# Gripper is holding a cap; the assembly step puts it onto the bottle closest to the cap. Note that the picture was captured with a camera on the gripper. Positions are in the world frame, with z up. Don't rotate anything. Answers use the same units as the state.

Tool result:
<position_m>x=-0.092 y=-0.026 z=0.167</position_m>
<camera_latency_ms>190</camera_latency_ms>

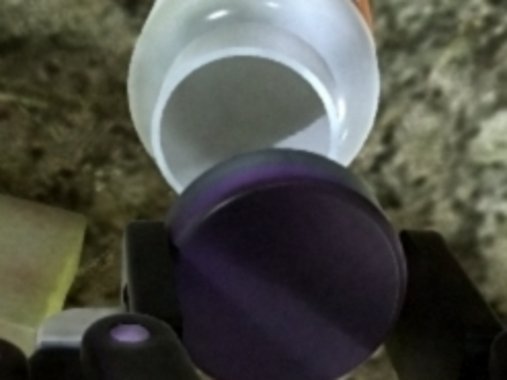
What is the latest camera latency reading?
190 ms
